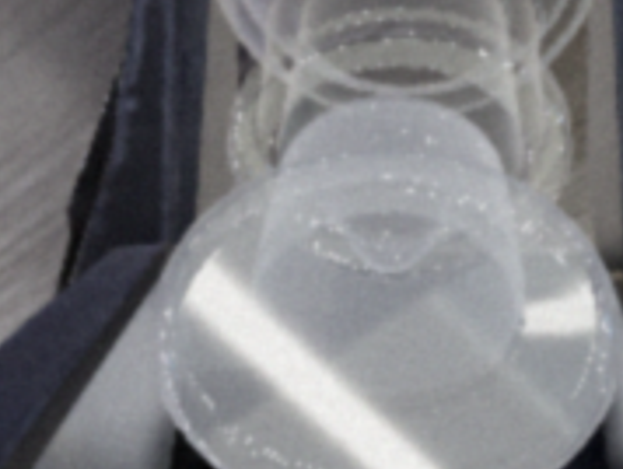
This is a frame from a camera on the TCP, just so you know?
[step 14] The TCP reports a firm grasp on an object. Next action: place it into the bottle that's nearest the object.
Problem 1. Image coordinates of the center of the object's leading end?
[391, 189]

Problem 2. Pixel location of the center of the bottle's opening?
[399, 161]

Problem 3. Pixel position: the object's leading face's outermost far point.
[389, 279]

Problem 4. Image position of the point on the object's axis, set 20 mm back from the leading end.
[386, 342]

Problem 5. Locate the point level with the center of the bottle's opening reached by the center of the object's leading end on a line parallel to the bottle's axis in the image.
[392, 158]

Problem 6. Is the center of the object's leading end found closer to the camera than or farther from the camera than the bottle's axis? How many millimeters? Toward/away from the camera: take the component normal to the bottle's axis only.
Closer, 0.4 mm

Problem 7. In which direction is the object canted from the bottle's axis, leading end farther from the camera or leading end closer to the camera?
Farther

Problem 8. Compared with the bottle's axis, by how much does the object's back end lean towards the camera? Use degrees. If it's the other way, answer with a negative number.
9

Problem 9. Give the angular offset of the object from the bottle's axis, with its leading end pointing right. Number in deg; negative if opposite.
0

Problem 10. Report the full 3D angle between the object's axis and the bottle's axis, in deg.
9°
